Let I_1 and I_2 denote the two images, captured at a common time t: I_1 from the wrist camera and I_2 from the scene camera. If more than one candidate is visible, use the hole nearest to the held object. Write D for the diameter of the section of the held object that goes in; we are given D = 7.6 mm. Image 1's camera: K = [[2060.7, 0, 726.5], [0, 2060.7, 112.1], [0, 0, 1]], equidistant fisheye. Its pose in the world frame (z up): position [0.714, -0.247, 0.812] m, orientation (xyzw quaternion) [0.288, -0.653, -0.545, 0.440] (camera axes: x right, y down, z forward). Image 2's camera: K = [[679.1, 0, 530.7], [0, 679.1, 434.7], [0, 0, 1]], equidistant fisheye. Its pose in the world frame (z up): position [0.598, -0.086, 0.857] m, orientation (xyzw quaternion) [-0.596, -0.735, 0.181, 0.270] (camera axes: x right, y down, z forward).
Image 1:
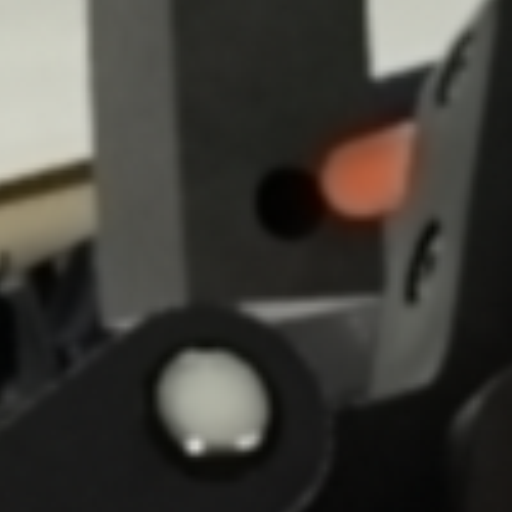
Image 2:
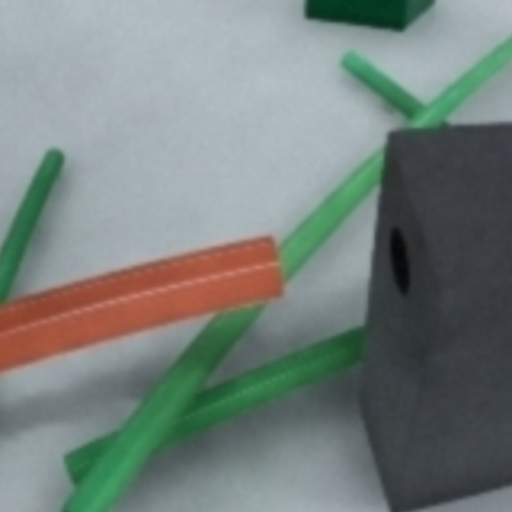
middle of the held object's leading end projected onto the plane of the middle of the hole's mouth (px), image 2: (392,247)
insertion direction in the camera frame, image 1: [-0.49, 0.15, 0.86]
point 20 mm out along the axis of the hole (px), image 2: (230,290)
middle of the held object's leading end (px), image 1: (358,179)
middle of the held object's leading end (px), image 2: (276,266)
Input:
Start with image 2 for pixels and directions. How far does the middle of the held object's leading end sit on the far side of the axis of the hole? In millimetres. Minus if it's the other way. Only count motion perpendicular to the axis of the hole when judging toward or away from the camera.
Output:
2.6
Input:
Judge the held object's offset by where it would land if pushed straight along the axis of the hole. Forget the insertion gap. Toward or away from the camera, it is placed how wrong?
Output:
Too far away from the camera
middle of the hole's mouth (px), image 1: (290,203)
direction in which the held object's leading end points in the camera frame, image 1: [-0.43, 0.10, 0.90]
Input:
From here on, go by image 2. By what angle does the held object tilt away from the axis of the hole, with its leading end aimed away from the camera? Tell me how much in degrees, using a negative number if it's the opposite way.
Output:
5
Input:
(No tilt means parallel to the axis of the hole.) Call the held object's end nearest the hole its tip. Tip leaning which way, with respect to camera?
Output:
Away from the camera.
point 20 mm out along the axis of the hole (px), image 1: (349,182)
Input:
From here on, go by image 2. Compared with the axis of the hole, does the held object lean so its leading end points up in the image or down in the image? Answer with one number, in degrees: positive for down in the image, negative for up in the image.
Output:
-2
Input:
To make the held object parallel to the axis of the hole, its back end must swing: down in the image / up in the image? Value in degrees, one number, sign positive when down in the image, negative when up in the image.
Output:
-2
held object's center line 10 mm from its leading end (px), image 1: (384,171)
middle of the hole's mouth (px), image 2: (399,261)
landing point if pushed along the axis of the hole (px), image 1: (315,194)
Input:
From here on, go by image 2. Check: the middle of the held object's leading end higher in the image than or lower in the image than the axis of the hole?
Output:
higher
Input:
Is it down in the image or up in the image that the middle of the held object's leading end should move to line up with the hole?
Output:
down
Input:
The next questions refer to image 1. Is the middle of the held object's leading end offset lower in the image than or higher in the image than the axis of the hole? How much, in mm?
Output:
0.0 mm
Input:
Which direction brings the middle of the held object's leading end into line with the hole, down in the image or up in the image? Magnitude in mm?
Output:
0.0 mm
